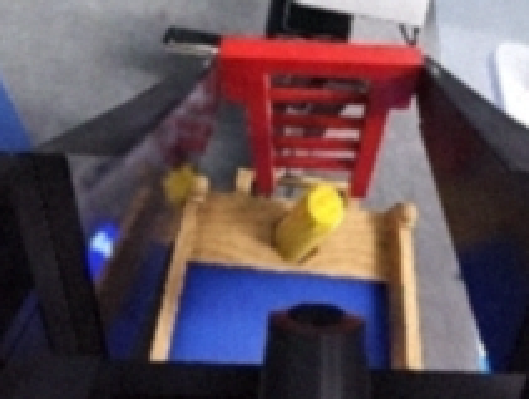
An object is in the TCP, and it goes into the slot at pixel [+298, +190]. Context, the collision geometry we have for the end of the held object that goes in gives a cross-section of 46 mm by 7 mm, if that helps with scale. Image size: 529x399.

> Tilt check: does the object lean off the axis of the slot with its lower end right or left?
Right

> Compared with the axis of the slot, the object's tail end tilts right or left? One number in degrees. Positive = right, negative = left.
-12.6

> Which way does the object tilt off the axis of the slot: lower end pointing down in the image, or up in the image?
Down

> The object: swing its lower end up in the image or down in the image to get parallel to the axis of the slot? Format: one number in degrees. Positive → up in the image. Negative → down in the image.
+4.4

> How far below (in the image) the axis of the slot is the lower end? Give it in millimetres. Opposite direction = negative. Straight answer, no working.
+8.3

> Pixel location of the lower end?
(311, 192)

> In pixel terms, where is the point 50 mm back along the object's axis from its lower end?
(315, 137)

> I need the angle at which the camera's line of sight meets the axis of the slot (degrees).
20.8°

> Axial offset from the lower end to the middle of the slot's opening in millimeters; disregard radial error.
Hard to tell at this size: roughly 22 to 47 mm. A closer look would help.

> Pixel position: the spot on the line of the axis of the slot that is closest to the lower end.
(311, 172)

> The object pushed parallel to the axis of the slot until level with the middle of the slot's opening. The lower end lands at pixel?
(298, 209)
